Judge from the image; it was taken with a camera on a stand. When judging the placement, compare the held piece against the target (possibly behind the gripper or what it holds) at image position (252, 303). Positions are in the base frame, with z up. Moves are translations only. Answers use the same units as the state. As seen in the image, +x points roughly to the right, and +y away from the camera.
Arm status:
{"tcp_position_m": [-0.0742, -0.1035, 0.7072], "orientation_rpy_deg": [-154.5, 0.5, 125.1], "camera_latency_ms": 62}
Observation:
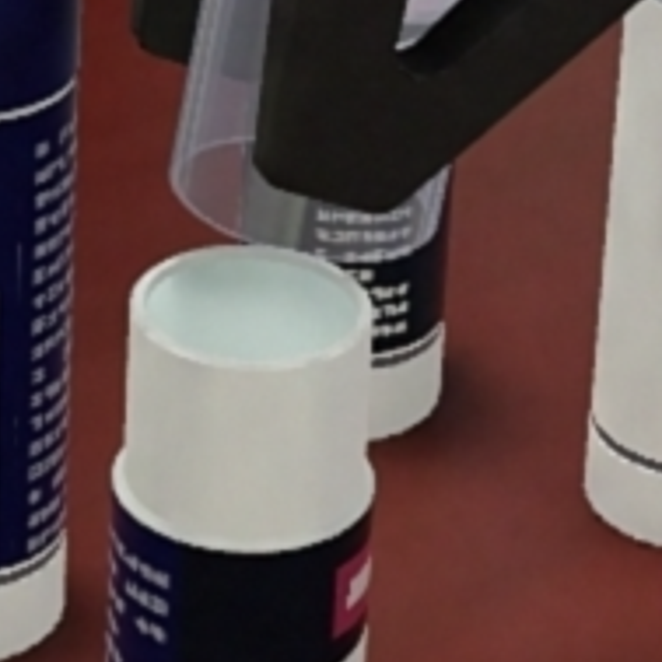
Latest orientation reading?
[-154.5, 0.5, 125.1]
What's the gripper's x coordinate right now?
-0.0742 m
